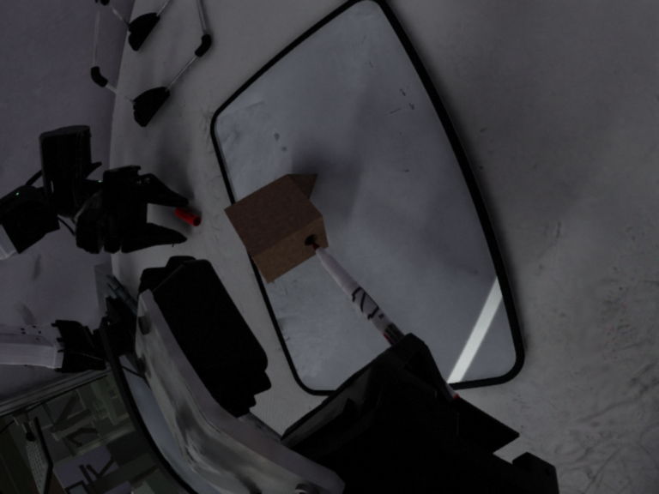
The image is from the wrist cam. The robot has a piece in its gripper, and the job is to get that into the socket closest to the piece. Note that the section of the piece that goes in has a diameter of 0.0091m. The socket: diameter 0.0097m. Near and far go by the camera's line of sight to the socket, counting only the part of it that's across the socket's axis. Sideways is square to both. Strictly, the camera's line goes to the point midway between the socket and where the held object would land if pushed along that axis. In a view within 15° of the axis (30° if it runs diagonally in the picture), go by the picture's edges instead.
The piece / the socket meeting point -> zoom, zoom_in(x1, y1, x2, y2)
zoom_in(280, 210, 380, 310)
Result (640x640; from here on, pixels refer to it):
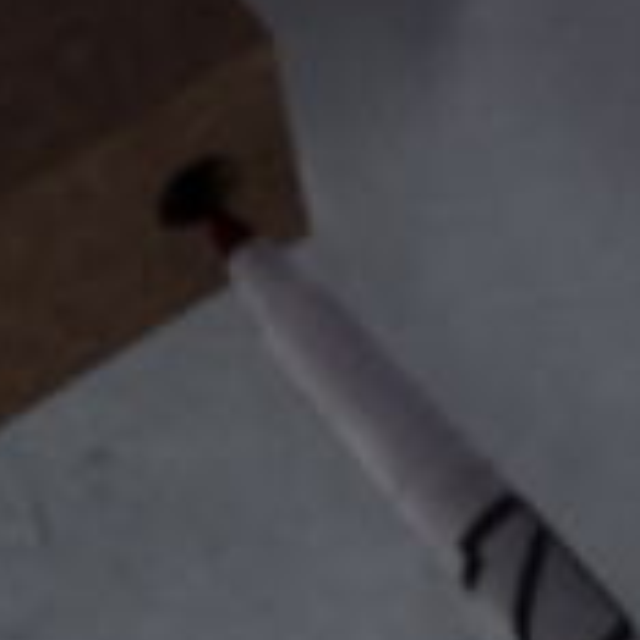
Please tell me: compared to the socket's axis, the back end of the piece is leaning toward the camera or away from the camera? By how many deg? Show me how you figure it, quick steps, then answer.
If it were straight, the piece would be seen about 58° from end-on
It's seen about 61° from end-on
Its back end leans 61 - 58 = 3° away from the camera, so its leading end points toward the camera
Final answer: Away, 3°
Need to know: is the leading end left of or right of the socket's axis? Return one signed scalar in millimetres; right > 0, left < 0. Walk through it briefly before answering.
Leading end at [209, 210], socket at [200, 191]
Gap along the axis ≈ 2.2 mm
Pushed straight in, it lands at [197, 195]
Its miss has a component of 4.7 px left
Scale that way ≈ 10.26 px/mm
Offset = 4.7 / 10.26 = 0.5 mm
Final answer: -0.5
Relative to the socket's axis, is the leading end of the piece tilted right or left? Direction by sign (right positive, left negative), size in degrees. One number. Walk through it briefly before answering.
Leading end at [209, 210]
50 mm back along its center line: [538, 591]
If it were straight, that would be at [513, 599]
The difference has a component of 24.6 px right
At about 11.54 px/mm, that's 24.6 / 11.54 = 2.1 mm
Its back end leans asin(2.1 / 50) = 2° that way, so its leading end points left
Final answer: -2
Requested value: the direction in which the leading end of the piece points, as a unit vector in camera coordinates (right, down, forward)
[-0.60, -0.67, 0.45]
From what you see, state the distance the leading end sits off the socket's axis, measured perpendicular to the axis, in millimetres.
0.6 mm
